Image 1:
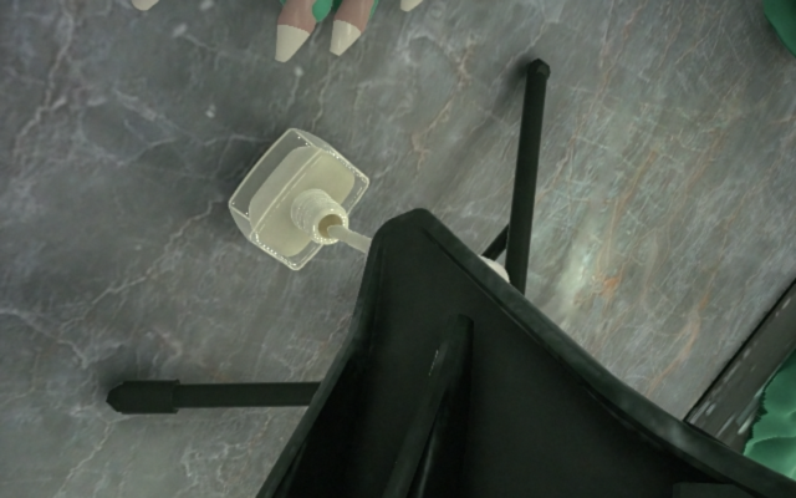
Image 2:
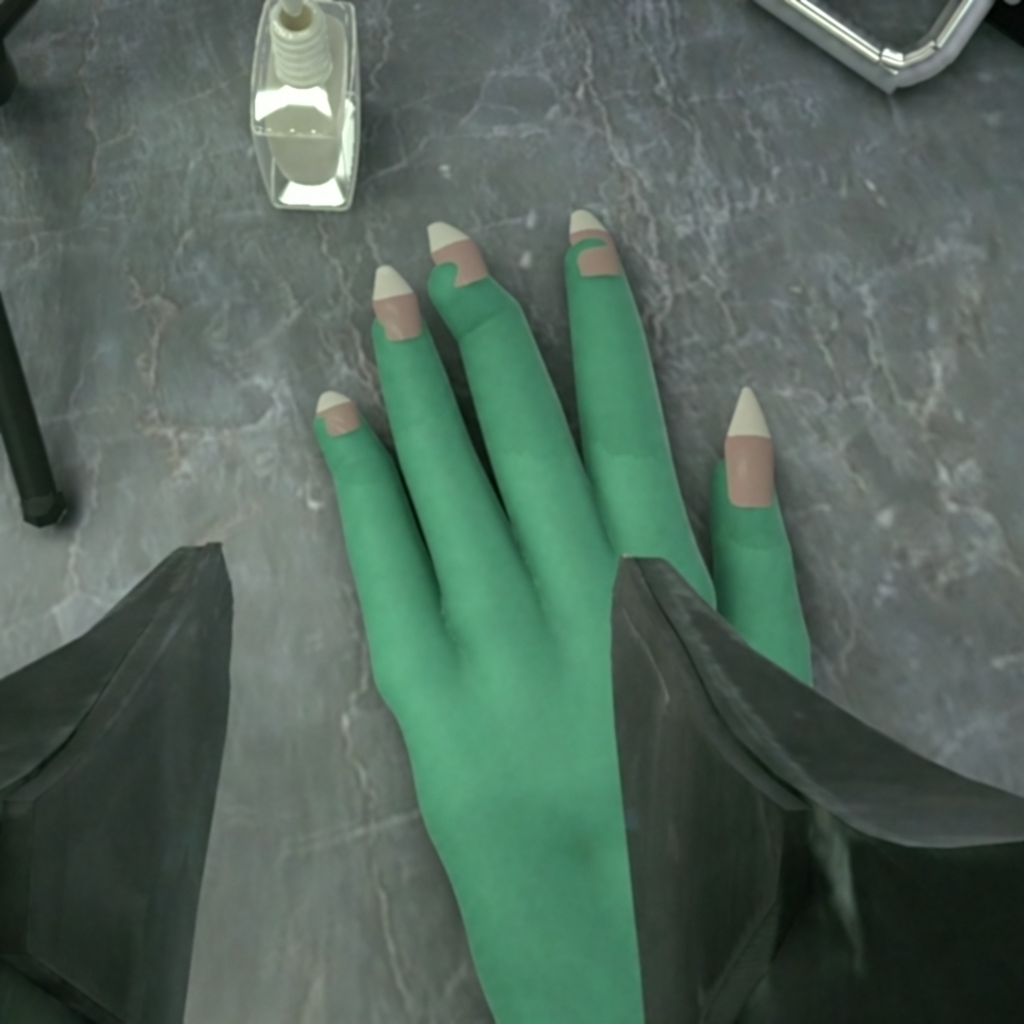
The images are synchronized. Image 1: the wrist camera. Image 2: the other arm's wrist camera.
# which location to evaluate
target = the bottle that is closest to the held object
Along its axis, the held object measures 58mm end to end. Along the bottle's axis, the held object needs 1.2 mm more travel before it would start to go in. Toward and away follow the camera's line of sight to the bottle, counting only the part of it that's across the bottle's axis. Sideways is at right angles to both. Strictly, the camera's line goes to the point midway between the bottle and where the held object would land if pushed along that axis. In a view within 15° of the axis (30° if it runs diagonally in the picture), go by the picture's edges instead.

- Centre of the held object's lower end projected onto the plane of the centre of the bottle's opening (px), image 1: (329, 227)
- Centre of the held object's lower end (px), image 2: (296, 11)
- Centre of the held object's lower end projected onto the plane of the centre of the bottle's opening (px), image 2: (297, 15)
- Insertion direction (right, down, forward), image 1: [-0.48, -0.35, 0.80]
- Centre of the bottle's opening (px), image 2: (296, 16)
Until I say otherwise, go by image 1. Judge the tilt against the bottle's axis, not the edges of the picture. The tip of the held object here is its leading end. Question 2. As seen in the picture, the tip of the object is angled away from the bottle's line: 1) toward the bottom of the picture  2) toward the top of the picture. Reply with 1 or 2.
1
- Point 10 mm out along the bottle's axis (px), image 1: (345, 239)
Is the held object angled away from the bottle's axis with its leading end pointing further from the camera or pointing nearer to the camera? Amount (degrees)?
3° nearer
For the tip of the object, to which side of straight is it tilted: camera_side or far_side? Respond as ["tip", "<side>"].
["tip", "camera_side"]
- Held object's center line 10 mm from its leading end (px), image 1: (351, 238)
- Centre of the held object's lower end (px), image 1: (330, 228)
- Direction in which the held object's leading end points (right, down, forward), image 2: [0.02, 0.14, 0.99]
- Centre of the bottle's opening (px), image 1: (330, 226)
